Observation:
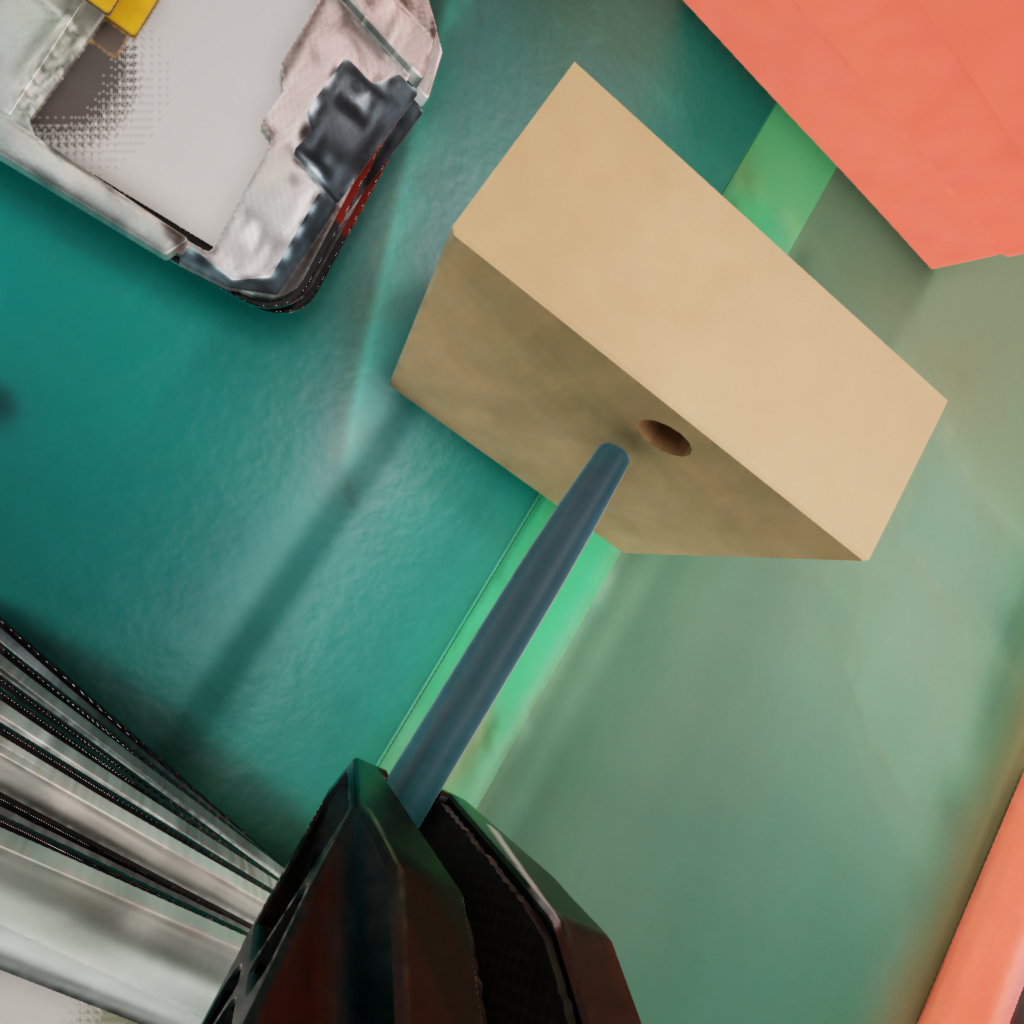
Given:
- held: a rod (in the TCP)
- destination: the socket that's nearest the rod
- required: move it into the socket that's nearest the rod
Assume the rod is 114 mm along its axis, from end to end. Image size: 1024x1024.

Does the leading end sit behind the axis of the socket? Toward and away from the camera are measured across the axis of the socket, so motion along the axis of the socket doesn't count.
yes
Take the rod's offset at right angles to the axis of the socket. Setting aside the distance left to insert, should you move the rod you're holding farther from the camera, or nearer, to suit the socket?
Nearer
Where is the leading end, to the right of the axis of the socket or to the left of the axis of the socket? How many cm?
0.5 cm left
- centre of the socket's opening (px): [664, 438]
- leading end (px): [617, 449]
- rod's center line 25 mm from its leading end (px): [528, 595]
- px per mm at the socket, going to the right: 7.2
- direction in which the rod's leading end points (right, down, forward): [0.52, -0.83, 0.20]
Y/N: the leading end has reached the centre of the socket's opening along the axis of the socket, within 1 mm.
no
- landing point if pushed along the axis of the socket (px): [628, 431]
